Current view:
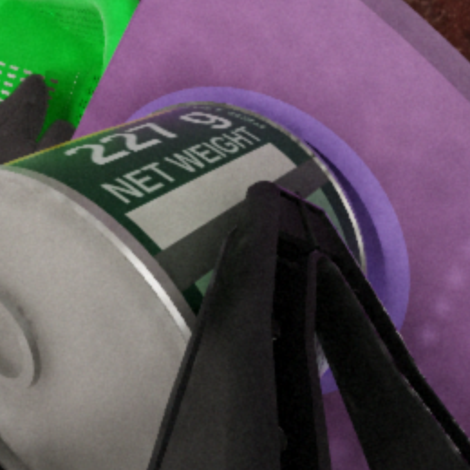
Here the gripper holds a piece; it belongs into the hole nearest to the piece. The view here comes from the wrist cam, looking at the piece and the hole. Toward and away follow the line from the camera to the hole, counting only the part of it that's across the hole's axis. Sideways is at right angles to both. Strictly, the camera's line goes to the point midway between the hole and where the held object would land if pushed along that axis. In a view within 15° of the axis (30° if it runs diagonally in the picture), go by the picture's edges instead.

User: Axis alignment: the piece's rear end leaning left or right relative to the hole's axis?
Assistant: Left

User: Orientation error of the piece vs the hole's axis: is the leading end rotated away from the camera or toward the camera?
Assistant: Away

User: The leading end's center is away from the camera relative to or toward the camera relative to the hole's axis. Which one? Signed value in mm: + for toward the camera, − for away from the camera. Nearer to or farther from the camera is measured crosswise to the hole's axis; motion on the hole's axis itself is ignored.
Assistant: 5
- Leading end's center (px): (218, 255)
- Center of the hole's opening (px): (235, 260)
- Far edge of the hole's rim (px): (166, 329)
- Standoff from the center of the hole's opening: 9 mm
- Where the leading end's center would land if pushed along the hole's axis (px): (234, 239)
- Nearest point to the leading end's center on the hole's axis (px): (219, 277)
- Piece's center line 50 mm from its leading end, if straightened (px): (86, 386)
